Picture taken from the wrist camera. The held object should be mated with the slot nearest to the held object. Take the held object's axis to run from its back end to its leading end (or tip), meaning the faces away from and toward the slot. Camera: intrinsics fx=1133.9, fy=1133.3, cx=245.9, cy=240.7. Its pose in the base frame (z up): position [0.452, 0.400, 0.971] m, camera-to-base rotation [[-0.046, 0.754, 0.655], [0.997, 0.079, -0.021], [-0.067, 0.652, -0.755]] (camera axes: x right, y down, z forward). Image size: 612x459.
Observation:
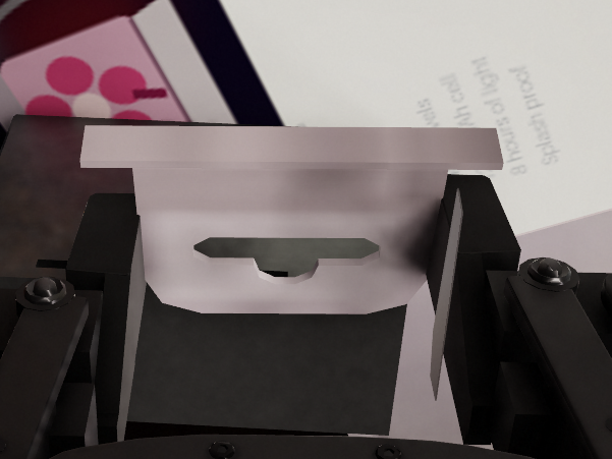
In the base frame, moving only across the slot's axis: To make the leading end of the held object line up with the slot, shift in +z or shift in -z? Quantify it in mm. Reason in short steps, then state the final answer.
Move right ≈ -18.7 mm, along [-0.04, 1.00, -0.09]
Move away from the camera ≈ 16.6 mm, along [0.00, -0.09, -1.00]
z: -18.7 × -0.09 + 16.6 × -1.0 = -14.9 mm
Answer: 14.9 mm -z

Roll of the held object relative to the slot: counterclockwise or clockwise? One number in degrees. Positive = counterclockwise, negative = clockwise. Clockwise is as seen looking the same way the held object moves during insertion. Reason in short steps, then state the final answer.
Across its leading end, its midline runs from (177, 309) to (390, 310)
Matched to the slot, that would run from (177, 304) to (390, 315)
So it's rolled about 3° counterclockwise
Answer: 3

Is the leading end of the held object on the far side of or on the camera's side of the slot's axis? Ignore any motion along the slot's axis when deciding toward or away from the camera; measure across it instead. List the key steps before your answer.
Leading end at (283, 310), slot at (161, 269)
Gap along the axis ≈ 6.8 mm
Pushed straight in, it lands at (282, 342)
Its miss has a component of 74.3 px towards the camera
Scale that way ≈ 4.47 px/mm
Offset = 74.3 / 4.47 = 16.6 mm
Answer: Camera's side

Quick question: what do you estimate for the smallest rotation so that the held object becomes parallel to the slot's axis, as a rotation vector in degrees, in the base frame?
[0, -7, 0]

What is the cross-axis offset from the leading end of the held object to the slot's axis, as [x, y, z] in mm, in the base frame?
[0.8, -20.1, -14.8]

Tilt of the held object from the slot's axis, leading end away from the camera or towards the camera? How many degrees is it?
7° away

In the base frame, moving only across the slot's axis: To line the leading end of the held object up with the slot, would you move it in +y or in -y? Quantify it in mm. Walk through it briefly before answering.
Move right ≈ -18.7 mm, along [-0.04, 1.00, -0.09]
Move away from the camera ≈ 16.6 mm, along [0.00, -0.09, -1.00]
y: -18.7 × 1.0 + 16.6 × -0.09 = -20.2 mm
Answer: 20.2 mm -y

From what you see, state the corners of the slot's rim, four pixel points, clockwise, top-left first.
(37, 259), (288, 271), (287, 279), (35, 267)

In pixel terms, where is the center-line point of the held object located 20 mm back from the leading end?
(288, 216)

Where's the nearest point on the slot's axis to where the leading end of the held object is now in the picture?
(159, 237)

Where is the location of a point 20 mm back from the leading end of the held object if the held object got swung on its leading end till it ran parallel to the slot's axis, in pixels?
(288, 203)
